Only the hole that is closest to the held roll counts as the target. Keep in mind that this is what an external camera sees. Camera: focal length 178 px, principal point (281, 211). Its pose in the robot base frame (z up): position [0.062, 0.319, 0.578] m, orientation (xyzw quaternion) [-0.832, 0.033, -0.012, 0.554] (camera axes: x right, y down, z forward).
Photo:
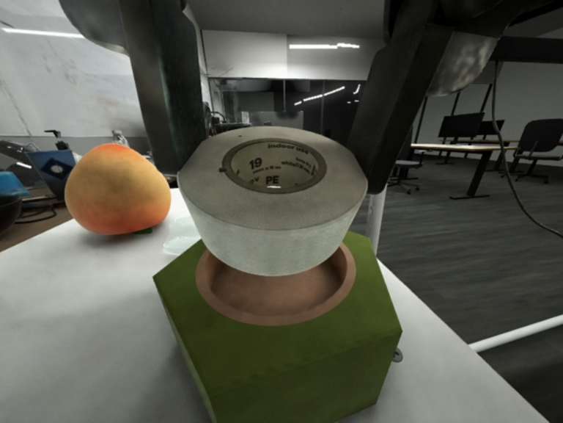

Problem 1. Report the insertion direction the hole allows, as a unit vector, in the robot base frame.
[0.00, 0.00, -1.00]
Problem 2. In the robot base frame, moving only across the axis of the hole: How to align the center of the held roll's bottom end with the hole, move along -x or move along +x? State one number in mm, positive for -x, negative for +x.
-0.4
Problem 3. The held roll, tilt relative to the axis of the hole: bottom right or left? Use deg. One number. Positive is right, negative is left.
-2.8
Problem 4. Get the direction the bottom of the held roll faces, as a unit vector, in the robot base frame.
[-0.04, 0.40, -0.92]
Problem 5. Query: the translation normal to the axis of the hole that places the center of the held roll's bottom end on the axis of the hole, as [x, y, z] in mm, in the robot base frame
[0.4, -0.3, 0.0]
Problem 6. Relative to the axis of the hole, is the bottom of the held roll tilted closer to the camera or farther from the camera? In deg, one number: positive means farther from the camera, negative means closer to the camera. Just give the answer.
+23.4
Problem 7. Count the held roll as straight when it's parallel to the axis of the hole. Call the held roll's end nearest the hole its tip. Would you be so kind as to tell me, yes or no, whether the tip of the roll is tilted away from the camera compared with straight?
Yes
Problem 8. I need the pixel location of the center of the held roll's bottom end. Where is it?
(273, 207)
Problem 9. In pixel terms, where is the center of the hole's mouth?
(276, 253)
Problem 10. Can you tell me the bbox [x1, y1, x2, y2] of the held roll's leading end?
[197, 168, 346, 276]
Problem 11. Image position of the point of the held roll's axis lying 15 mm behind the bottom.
(274, 174)
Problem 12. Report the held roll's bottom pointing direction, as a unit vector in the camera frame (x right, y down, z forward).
[-0.05, 0.70, 0.72]
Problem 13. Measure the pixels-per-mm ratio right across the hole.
2.3
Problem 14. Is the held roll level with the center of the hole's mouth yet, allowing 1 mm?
no
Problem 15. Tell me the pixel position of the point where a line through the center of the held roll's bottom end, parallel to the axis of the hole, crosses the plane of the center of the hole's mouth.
(275, 253)
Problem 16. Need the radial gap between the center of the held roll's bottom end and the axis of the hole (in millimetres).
0.4
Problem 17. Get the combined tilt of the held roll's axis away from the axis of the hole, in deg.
23.5
